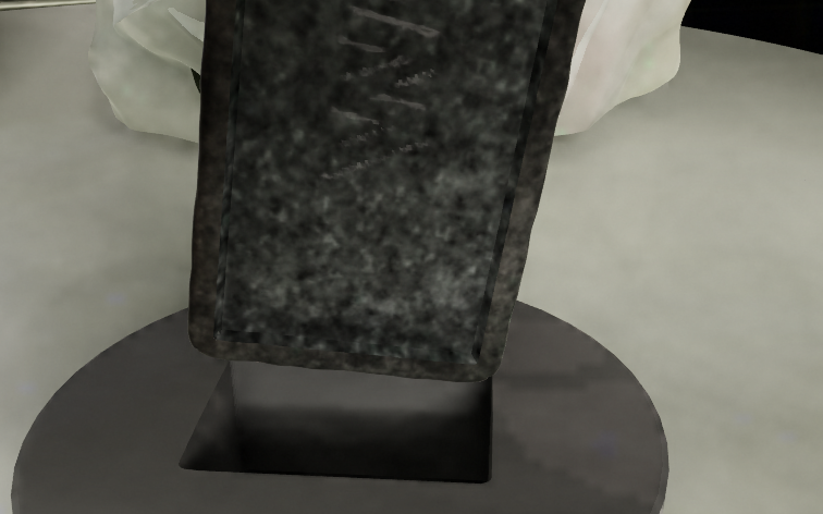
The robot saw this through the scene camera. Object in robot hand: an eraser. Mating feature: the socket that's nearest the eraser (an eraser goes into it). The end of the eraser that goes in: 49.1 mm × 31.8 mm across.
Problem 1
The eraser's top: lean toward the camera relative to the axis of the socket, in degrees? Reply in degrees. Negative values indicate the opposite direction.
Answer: 1
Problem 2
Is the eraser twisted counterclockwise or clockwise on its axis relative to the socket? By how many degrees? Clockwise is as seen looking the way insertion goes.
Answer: Counterclockwise, 8°
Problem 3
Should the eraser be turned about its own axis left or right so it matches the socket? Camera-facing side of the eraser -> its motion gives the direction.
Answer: Left
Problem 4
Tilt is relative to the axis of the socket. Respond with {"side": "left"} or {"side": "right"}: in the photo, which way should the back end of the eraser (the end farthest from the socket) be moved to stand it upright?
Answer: {"side": "left"}
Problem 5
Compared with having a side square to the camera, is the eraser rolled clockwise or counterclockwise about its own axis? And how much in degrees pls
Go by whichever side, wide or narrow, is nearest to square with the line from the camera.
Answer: Counterclockwise, 4°
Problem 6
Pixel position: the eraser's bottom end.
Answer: [345, 324]
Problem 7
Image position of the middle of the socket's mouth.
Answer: [347, 413]
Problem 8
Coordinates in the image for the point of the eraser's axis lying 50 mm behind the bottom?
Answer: [386, 31]
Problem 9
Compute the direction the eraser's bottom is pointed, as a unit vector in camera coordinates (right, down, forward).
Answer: [-0.15, 0.89, 0.43]
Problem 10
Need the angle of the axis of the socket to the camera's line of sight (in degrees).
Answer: 55°
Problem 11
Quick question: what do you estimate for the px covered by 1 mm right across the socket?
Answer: 5.6
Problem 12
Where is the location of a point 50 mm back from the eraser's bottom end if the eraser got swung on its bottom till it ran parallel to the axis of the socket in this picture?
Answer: [332, 26]
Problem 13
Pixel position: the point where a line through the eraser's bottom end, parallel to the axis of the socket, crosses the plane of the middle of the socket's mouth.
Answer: [349, 414]
